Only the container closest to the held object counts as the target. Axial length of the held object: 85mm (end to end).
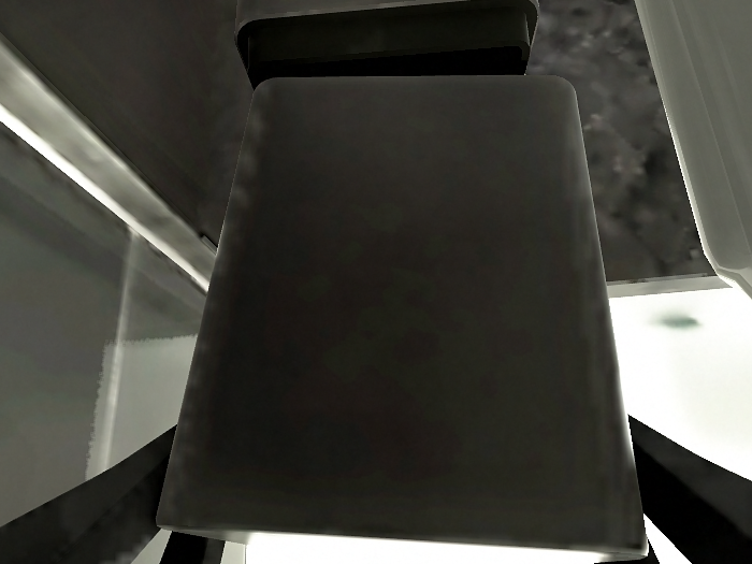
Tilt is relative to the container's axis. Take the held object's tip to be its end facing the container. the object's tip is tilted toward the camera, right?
no
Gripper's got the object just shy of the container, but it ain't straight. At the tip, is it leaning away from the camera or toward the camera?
Away
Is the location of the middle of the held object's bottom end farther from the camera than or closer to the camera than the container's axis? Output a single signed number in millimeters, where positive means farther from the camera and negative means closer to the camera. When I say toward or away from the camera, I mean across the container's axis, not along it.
+1.4
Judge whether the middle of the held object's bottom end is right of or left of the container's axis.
Right
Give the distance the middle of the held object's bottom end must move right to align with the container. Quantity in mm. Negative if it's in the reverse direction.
-4.1
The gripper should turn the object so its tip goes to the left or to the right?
So the tip goes to the left.
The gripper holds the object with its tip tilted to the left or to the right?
The tip is tilted to the right.
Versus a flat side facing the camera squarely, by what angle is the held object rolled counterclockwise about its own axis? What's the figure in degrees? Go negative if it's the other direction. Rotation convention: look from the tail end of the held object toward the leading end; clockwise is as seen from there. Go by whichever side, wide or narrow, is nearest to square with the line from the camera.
+1
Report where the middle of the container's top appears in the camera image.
(392, 139)
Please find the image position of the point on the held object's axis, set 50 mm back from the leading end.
(404, 367)
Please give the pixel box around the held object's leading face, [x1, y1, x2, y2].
[244, 72, 584, 252]
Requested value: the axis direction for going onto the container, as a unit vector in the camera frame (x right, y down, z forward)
[-0.03, -0.93, 0.37]
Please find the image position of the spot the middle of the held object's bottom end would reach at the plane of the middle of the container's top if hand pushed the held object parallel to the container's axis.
(408, 142)
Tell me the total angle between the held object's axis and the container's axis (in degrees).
8°
